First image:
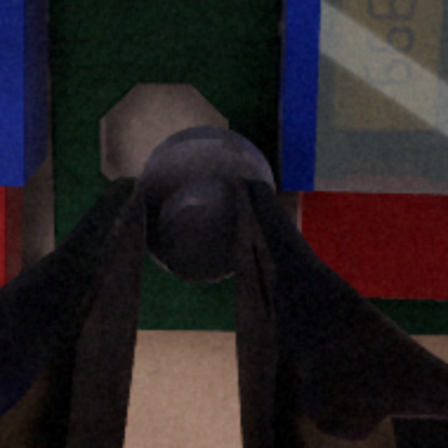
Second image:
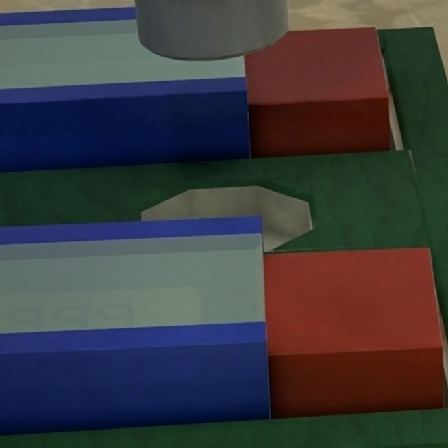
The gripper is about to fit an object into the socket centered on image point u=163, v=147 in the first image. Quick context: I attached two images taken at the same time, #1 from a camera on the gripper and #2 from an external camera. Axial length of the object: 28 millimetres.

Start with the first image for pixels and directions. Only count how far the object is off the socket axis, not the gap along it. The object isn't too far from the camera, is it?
No, it isn't.
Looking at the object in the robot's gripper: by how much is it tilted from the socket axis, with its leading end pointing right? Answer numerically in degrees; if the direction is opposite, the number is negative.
0
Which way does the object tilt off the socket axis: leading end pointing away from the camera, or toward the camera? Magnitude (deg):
3 degrees away
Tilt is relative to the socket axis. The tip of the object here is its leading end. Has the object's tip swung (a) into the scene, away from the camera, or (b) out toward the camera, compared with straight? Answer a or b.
a
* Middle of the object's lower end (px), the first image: (206, 191)
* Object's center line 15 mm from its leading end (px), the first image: (204, 216)
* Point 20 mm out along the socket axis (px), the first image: (154, 176)
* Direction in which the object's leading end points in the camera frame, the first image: [0.01, -0.10, 0.99]
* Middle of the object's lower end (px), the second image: (215, 35)
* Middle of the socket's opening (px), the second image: (226, 216)
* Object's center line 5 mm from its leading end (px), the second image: (212, 8)
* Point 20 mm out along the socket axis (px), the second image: (220, 108)
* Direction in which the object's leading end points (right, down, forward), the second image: [0.08, 0.91, 0.41]
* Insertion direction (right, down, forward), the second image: [0.03, 0.91, 0.42]
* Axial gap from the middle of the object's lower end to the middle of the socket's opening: 29.0 mm
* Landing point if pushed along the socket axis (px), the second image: (223, 190)
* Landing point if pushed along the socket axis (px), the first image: (212, 148)
